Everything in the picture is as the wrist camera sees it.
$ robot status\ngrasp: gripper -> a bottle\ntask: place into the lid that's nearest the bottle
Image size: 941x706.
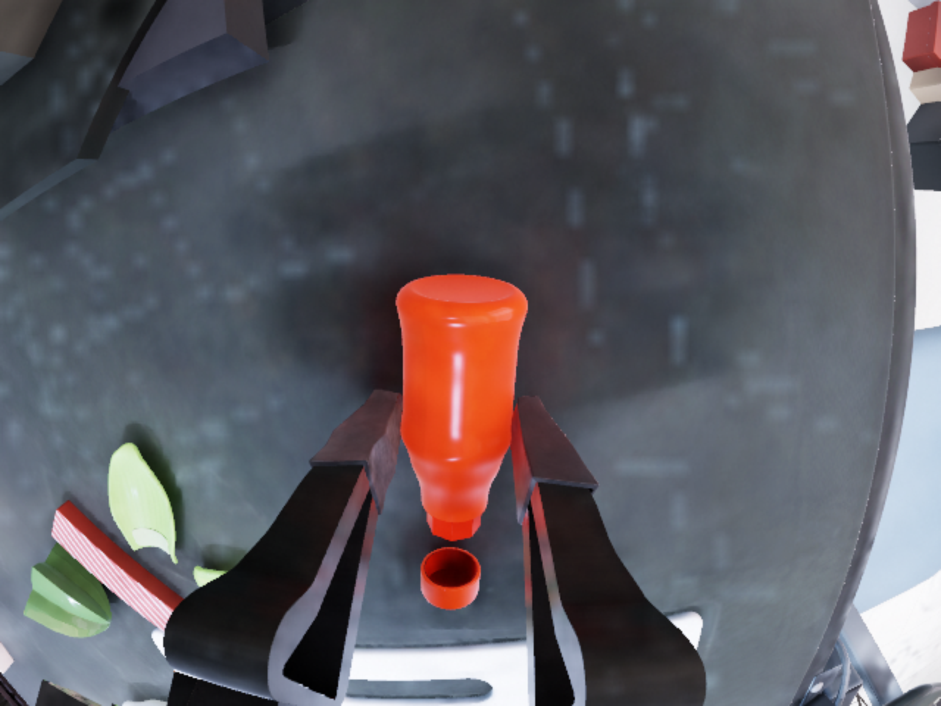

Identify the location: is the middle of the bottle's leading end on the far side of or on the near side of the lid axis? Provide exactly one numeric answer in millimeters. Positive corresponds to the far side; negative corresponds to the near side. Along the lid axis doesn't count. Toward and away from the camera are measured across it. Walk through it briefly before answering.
Leading end at (453, 522), lid at (450, 567)
Gap along the axis ≈ 26.1 mm
Pushed straight in, it lands at (451, 578)
Its miss has a component of 10.7 px to the near side
Scale that way ≈ 2.18 px/mm
Offset = 10.7 / 2.18 = 4.9 mm
So: -4.9
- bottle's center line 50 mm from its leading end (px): (459, 372)
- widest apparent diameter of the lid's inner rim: 51 px
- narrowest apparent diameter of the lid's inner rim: 37 px
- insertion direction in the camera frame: [-0.05, 0.92, 0.39]
